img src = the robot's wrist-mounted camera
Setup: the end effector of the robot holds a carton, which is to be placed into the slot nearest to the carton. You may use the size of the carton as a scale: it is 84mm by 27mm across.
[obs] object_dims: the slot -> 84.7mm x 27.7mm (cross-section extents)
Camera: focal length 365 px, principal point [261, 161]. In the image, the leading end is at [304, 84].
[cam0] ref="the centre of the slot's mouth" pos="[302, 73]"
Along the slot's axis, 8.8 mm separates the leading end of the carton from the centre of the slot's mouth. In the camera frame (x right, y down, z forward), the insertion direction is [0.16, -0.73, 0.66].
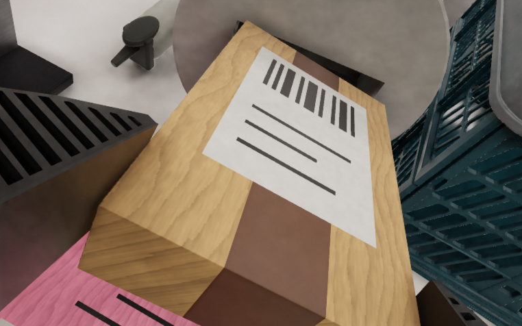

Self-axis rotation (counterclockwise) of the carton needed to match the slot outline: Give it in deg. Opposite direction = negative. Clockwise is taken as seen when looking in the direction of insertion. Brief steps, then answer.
Across its leading end, its midline runs from [235, 42] to [368, 123]
Matched to the slot, that would run from [231, 50] to [373, 117]
So it's rolled about 6° clockwise
=> 6
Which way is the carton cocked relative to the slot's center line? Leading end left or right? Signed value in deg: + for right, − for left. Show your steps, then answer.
Leading end at [304, 84]
50 mm back along its center line: [292, 133]
If it were straight, that would be at [295, 151]
The difference has a component of 4.9 px left
At about 2.31 px/mm, that's 4.9 / 2.31 = 2.1 mm
Its tail end leans asin(2.1 / 50) = 2° that way, so its leading end points right
=> 2
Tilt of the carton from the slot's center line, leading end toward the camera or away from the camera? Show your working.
Leading end at [304, 84]
50 mm back along its center line: [292, 133]
If it were straight, that would be at [295, 151]
The difference has a component of 15.5 px toward the camera
At about 1.65 px/mm, that's 15.5 / 1.65 = 9.4 mm
Its tail end leans asin(9.4 / 50) = 11° that way, so its leading end points away from the camera
=> away
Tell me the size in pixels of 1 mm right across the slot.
1.8
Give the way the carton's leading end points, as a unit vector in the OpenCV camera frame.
[0.19, -0.58, 0.79]
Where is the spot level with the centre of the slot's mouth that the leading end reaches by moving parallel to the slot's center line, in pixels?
[305, 75]
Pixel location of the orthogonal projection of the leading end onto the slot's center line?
[301, 82]
